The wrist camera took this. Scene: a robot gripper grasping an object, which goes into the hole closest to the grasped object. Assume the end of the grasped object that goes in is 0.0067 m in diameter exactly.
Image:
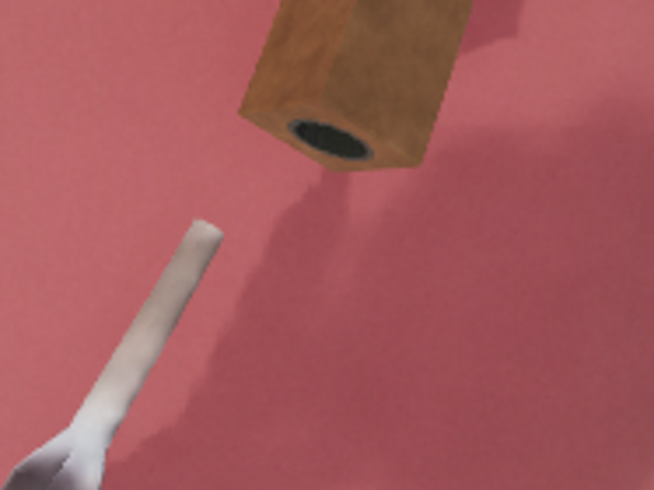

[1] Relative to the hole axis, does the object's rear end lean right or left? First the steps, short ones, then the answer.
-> Leading end at (209, 227)
20 mm back along its center line: (123, 377)
If it were straight, that would be at (145, 387)
The difference has a component of 24.2 px left
At about 8.79 px/mm, that's 24.2 / 8.79 = 2.8 mm
Its rear end leans asin(2.8 / 20) = 8° that way, so its leading end points right
So: left
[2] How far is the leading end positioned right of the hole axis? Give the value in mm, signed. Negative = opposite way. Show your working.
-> Leading end at (209, 227), hole at (330, 140)
Gap along the axis ≈ 15.4 mm
Pushed straight in, it lands at (255, 110)
Its miss has a component of 80.7 px left
Scale that way ≈ 8.33 px/mm
Offset = 80.7 / 8.33 = 9.7 mm
So: -9.7
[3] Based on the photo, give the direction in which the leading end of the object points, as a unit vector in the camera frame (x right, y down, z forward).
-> [0.50, -0.84, 0.19]
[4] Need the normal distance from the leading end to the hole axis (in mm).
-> 9.7 mm
